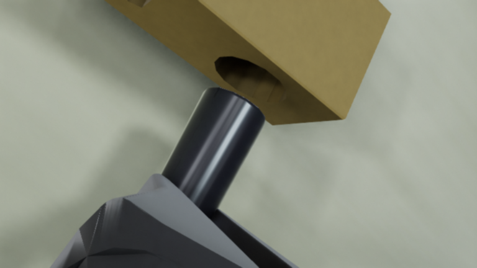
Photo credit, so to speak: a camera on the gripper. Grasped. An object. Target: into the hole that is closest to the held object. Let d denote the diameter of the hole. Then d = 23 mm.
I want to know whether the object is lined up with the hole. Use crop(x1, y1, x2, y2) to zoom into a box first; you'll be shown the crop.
crop(100, 10, 320, 230)
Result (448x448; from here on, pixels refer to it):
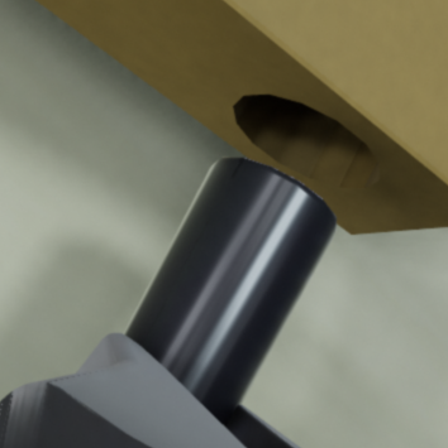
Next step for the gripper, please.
Shift the object 5.8 mm to the far side. Then slide it straight in.
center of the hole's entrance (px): (306, 143)
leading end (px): (276, 195)
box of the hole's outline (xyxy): [233, 94, 379, 188]
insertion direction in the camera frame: [0.43, -0.85, 0.29]
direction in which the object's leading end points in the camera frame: [0.45, -0.85, 0.28]
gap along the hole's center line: 10.9 mm
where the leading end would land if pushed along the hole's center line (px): (311, 127)
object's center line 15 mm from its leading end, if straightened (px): (224, 293)
